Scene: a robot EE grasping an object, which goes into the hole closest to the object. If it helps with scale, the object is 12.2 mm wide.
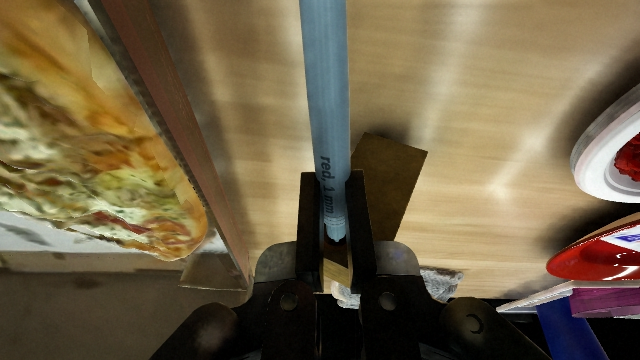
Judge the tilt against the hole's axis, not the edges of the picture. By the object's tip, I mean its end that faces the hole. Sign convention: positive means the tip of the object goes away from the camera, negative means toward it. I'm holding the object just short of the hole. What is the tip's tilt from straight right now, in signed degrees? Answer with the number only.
-5

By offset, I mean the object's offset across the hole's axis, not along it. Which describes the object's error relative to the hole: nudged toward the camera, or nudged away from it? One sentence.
It's nudged toward the camera.
